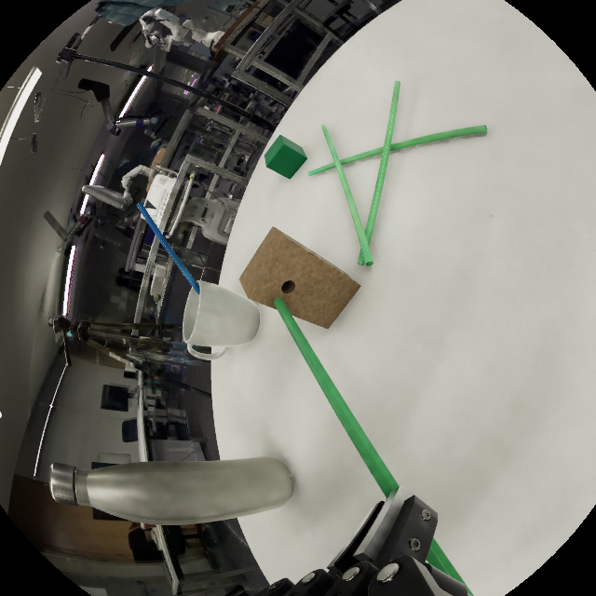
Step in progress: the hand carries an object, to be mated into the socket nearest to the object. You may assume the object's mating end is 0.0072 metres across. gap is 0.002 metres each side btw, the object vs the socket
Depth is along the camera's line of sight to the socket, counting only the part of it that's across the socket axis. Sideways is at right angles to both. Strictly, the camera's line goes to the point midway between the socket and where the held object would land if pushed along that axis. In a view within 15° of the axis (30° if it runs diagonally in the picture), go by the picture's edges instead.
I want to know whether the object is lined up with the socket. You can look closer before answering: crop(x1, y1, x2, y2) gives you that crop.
crop(230, 260, 330, 360)
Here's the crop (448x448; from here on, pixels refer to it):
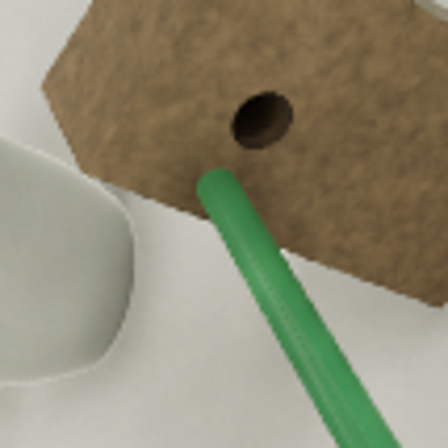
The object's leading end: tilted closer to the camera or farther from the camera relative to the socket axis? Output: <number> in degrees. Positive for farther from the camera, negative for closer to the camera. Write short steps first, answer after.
If it were straight, the object would be seen about 40° from end-on
It's seen about 37° from end-on
Its tail end leans 40 - 37 = 3° closer to the camera, so its leading end points farther from the camera
=> 3
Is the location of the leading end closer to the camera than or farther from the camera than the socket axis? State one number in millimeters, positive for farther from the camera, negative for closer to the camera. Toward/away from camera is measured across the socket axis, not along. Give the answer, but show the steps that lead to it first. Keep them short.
Leading end at (216, 186), socket at (262, 121)
Gap along the axis ≈ 1.0 mm
Pushed straight in, it lands at (214, 183)
Its miss has a component of 22.3 px farther from the camera
Scale that way ≈ 4.53 px/mm
Offset = 22.3 / 4.53 = 4.9 mm
=> 4.9
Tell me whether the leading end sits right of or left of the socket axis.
Left
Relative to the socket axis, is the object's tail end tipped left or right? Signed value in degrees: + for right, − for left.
-2
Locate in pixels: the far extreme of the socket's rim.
(277, 142)
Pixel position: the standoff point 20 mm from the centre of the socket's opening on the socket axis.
(312, 183)
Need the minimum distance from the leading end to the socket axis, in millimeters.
13.9 mm
